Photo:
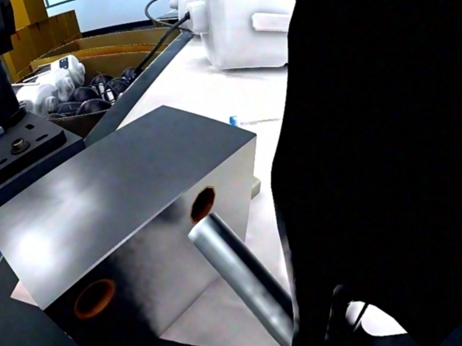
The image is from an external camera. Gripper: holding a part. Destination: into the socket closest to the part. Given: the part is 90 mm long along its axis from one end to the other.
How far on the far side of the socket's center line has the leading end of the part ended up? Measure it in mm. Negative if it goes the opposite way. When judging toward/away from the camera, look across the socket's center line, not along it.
-5.5

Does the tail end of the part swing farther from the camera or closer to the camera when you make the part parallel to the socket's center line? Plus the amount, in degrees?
closer, 11.3 degrees

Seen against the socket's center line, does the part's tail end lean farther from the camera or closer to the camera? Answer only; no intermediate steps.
farther
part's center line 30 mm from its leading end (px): (279, 315)

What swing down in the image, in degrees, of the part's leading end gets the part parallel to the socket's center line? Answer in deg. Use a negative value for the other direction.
17.2

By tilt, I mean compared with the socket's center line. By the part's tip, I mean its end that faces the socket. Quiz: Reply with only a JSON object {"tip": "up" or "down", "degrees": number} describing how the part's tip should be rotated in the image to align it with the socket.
{"tip": "down", "degrees": 17.2}
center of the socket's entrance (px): (203, 204)
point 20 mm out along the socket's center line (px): (264, 239)
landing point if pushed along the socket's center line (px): (186, 216)
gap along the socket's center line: 5.3 mm
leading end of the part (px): (201, 225)
